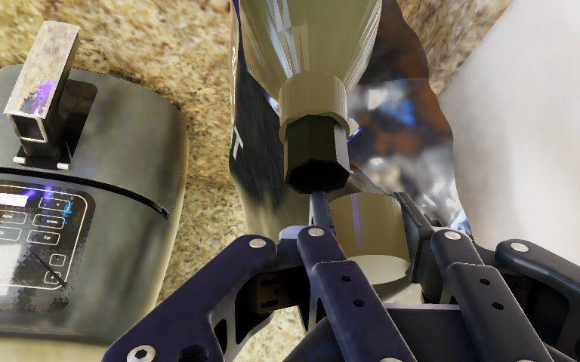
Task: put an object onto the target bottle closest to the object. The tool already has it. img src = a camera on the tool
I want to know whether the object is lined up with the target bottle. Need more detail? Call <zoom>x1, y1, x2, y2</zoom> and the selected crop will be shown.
<zoom>240, 70, 490, 320</zoom>
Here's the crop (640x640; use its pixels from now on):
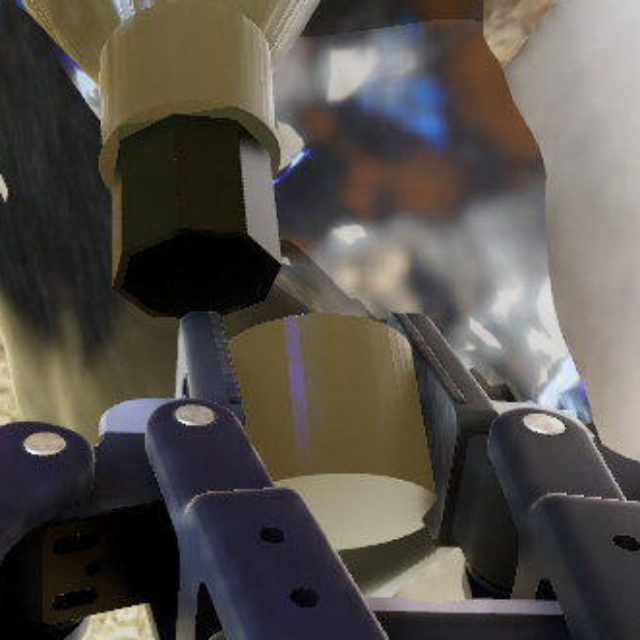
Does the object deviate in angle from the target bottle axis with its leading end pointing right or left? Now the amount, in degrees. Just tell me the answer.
Right, 0.6°
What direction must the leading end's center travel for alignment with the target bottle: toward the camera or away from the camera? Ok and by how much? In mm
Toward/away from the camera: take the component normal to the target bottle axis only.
Toward, 15 mm
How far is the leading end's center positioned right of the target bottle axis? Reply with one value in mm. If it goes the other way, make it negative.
17
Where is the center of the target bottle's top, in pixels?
(196, 277)
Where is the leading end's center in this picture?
(309, 363)
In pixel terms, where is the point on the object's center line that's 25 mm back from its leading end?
(326, 512)
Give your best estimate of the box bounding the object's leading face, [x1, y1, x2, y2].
[210, 311, 411, 407]
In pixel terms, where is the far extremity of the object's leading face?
(309, 407)
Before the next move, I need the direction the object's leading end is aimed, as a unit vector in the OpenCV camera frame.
[0.01, -0.83, 0.55]
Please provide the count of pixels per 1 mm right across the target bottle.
6.4
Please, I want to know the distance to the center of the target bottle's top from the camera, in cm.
15.2 cm
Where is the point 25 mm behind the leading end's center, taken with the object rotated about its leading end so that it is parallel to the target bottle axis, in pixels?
(327, 513)
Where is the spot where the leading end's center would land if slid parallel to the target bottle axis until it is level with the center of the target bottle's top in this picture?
(304, 318)
